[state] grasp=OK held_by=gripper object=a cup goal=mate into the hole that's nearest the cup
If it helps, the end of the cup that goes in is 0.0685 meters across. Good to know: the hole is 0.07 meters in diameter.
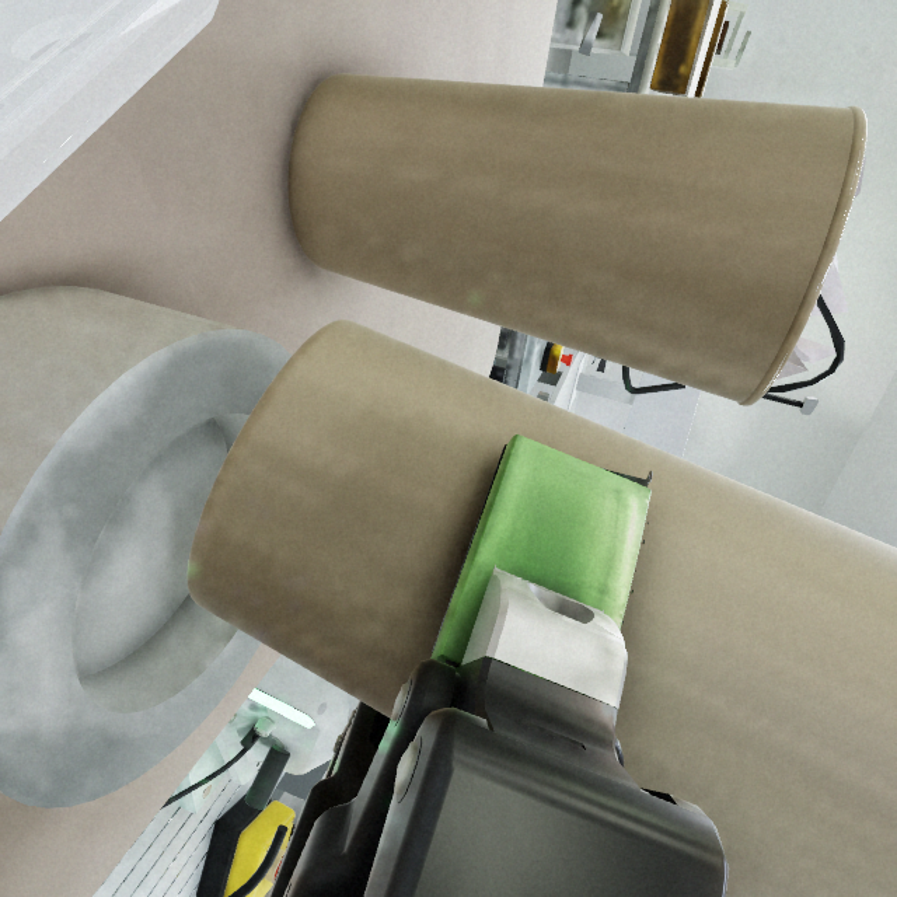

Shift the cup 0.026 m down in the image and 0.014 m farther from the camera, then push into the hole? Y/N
No. Swing the cup's back end 6.4° up in the image and 16.0° closer to the camera, pivoting on its leading end. Then make that move, and push it straight in.
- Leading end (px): (274, 457)
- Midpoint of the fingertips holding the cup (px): (513, 493)
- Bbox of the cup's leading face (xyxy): [181, 316, 346, 599]
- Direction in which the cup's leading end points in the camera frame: [-0.90, -0.44, -0.01]
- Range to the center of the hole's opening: 15.6 cm
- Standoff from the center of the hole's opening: 0.014 m
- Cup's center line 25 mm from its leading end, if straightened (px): (380, 491)
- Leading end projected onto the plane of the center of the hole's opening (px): (218, 438)
